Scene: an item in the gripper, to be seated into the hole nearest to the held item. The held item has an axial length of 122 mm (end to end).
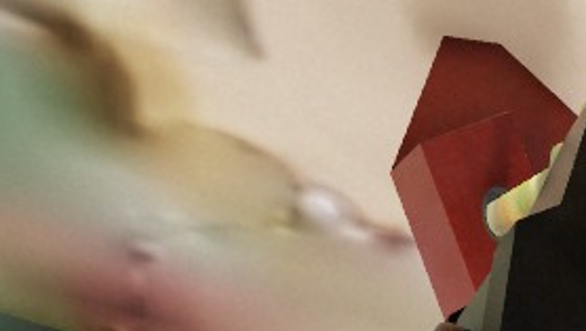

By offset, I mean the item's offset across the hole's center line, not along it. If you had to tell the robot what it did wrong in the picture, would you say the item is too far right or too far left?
I'd say it's too far left.

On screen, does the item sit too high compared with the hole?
No

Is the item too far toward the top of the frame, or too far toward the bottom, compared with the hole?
Too far toward the bottom
